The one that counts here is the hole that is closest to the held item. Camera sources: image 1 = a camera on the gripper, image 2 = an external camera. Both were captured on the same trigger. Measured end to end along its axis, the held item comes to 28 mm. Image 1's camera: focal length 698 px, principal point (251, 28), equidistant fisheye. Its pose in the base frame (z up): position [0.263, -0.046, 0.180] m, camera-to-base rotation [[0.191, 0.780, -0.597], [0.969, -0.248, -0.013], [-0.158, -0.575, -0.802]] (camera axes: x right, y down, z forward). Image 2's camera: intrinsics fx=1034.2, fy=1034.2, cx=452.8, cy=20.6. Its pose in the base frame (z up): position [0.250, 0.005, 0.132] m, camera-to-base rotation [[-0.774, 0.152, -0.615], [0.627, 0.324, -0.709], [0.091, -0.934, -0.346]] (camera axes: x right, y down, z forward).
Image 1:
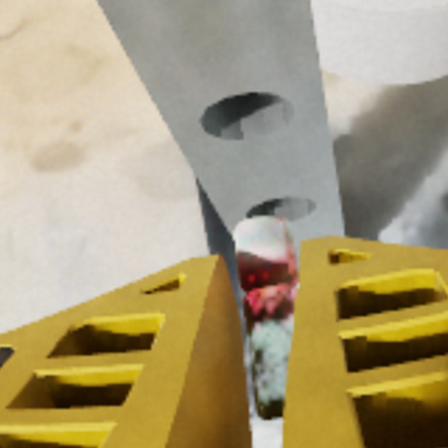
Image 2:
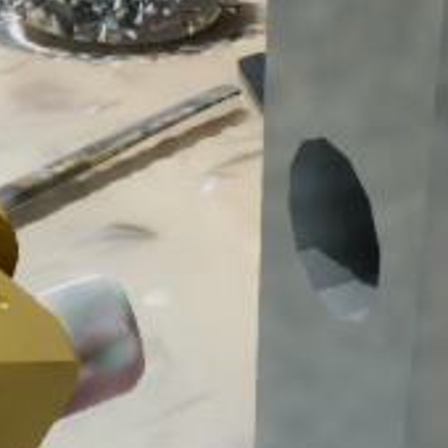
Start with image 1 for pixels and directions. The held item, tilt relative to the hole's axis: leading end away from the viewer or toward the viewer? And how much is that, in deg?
5° toward
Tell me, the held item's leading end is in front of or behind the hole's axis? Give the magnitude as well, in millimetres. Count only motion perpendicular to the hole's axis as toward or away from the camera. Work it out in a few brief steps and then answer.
Image 1: leading end at (261, 222), hole at (247, 117)
Image 2: leading end at (128, 326), hole at (331, 228)
Let g be the gap along the axis, d the offset away from image 1's camera, and s the offset to the right in image 1
s ≈ -0.1 mm
In image 1 it looks 15.4 mm out along the axis: 0.87 g + 0.49 d = 15.4
In image 2 it looks 2.8 mm across the axis (down is positive): 0.75 d + 0.66 s = 2.8
Solving: g = 15.5 mm, d = 3.8 mm
=> 3.8 mm behind
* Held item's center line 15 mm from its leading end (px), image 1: (275, 323)
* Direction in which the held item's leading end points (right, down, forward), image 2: [0.83, -0.21, 0.52]
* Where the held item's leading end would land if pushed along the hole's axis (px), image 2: (325, 267)
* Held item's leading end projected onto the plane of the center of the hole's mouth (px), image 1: (248, 129)
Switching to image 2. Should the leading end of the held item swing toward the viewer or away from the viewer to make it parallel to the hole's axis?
Away
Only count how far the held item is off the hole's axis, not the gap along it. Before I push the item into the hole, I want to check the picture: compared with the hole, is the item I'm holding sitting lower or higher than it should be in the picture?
lower
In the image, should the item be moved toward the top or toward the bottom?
Top
